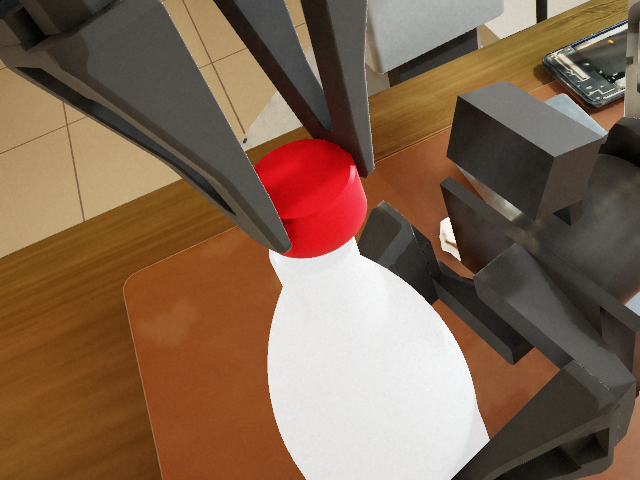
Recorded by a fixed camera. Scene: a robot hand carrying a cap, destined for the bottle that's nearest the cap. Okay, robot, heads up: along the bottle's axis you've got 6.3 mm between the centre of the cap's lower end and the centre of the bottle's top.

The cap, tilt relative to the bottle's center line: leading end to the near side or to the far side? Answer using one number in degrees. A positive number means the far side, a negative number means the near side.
0

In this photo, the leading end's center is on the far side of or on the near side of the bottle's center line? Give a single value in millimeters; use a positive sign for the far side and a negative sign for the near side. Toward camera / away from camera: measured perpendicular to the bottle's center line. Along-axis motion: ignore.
4
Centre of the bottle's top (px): x=310, y=243
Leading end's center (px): x=312, y=214
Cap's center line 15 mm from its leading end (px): x=298, y=178
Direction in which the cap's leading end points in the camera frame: [0.25, 0.62, 0.75]
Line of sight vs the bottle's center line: 41 degrees
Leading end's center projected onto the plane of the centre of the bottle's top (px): x=318, y=229
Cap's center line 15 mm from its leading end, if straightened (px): x=299, y=178
